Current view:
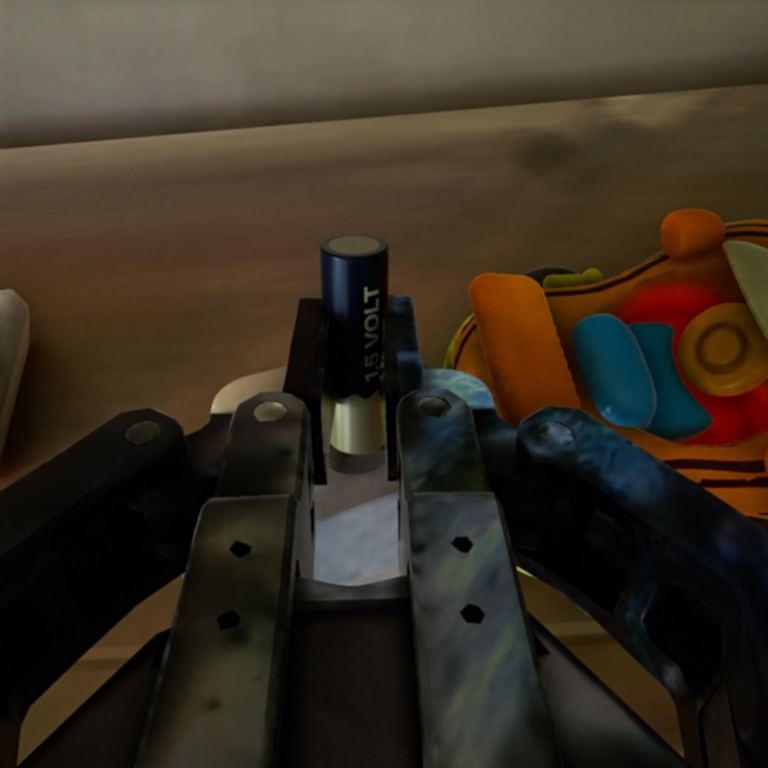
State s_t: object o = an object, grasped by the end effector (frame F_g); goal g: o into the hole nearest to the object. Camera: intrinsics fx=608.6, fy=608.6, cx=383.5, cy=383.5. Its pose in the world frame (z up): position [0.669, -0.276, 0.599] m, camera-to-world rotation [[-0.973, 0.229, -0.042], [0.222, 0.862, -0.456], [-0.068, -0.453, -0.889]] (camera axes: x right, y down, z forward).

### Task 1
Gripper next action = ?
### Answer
Tilt the object's back end 10 degrees left and 3 degrees to the near side, pivoting on its leading end. Then slide it straight in.

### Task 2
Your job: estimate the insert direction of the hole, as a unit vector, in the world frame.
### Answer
[0.00, 0.43, -0.90]

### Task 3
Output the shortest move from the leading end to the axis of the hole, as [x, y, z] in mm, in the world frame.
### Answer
[-0.2, -0.6, -0.3]

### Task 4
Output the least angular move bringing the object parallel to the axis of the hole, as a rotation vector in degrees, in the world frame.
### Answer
[-3, 9, 4]

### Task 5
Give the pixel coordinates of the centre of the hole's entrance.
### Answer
[359, 445]

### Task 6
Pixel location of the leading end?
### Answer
[357, 440]

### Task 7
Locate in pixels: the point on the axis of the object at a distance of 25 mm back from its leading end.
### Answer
[356, 353]

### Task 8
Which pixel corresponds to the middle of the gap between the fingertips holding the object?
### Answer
[356, 334]

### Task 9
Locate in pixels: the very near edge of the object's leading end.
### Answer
[362, 458]

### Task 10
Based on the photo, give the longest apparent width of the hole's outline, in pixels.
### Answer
78 px

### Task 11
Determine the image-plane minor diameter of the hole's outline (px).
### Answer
53 px

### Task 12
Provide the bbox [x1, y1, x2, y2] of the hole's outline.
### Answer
[321, 419, 398, 474]

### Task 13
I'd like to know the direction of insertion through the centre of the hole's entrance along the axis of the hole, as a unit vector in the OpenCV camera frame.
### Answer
[0.16, 0.78, 0.61]

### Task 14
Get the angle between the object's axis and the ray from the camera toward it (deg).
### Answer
52 degrees

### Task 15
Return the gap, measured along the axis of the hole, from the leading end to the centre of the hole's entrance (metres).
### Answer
0.002 m

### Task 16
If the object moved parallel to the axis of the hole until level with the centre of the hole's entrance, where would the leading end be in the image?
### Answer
[359, 447]
